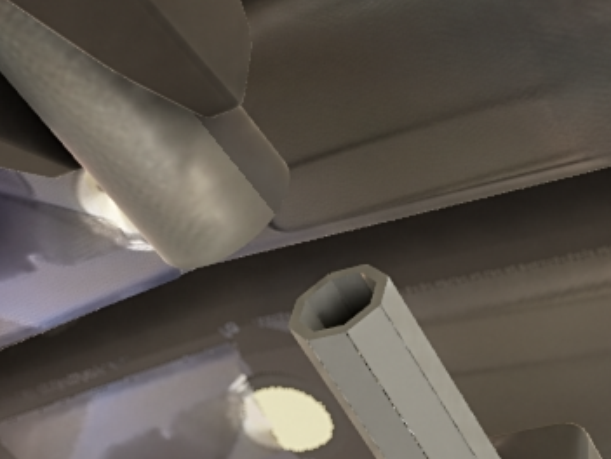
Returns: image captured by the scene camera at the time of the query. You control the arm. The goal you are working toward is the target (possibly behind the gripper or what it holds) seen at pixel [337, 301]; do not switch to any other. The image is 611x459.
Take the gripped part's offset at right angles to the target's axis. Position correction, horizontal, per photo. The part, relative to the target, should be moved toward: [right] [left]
Right

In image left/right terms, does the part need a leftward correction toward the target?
No

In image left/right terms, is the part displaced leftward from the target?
Yes

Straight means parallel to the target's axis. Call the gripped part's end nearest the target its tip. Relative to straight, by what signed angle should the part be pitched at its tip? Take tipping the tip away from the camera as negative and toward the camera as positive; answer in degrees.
+6°

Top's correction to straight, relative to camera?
6° away from the camera.

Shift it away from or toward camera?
Away

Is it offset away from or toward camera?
Toward

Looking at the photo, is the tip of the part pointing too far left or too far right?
It's pointing too far right.

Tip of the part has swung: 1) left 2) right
2

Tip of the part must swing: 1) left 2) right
1
